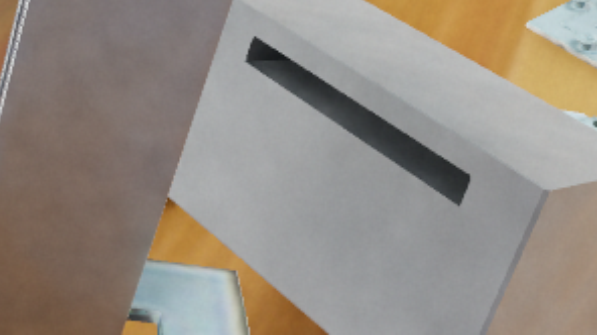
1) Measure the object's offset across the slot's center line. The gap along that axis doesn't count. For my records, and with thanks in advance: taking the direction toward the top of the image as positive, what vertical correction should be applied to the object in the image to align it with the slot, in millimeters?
+23 mm
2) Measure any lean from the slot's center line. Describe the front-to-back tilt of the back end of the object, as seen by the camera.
Leaning toward the camera
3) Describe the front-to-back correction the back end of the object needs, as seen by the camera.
Leaning away from the camera
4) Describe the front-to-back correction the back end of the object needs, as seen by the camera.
Leaning away from the camera
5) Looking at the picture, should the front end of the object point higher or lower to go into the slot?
lower
